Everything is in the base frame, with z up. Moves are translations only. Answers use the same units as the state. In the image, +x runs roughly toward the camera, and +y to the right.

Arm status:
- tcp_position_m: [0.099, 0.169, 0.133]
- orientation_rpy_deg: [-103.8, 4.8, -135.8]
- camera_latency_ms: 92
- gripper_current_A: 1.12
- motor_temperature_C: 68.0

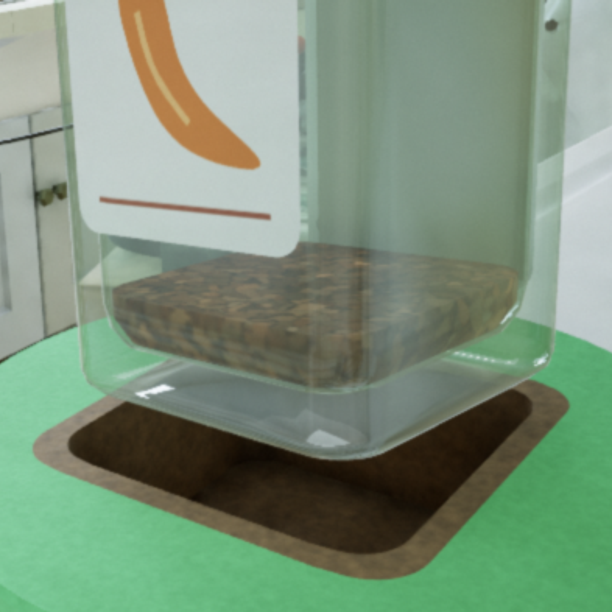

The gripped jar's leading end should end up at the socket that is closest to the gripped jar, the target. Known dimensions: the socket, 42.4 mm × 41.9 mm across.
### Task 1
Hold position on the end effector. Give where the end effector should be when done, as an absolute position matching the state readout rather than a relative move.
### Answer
[0.099, 0.169, 0.133]
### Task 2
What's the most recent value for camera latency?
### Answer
92 ms
